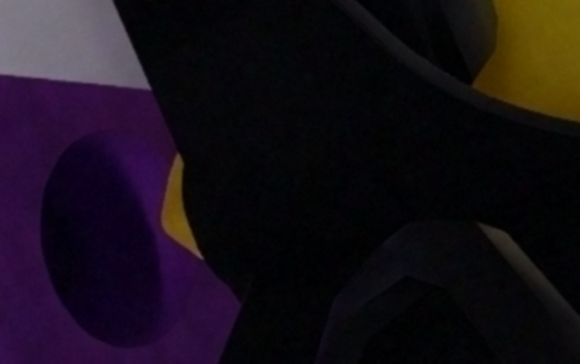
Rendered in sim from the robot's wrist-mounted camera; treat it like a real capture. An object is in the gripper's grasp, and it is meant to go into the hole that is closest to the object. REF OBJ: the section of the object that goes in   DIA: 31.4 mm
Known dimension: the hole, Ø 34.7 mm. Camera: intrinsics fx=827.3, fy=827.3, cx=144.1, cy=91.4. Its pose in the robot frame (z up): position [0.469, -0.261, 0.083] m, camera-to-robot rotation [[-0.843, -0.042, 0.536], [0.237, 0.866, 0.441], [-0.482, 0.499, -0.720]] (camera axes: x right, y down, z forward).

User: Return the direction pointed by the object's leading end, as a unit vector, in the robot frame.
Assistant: [0.88, 0.28, 0.38]

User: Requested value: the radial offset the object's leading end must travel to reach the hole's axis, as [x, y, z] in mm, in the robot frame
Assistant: [0.5, -1.5, 3.1]

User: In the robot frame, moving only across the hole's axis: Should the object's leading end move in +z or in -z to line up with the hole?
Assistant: +z

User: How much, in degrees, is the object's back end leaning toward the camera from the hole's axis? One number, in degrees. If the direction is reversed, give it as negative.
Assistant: -21

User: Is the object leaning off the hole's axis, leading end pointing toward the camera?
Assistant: yes

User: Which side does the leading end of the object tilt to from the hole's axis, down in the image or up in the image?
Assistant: down

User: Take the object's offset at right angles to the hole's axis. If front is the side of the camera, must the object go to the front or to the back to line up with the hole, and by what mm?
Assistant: To the front, 3.5 mm.

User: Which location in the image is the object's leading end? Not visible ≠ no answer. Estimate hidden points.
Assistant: (163, 225)

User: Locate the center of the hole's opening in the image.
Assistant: (125, 235)

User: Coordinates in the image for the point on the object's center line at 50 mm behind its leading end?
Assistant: (476, 101)

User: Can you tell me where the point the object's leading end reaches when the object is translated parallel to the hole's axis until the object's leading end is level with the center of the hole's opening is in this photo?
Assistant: (140, 230)
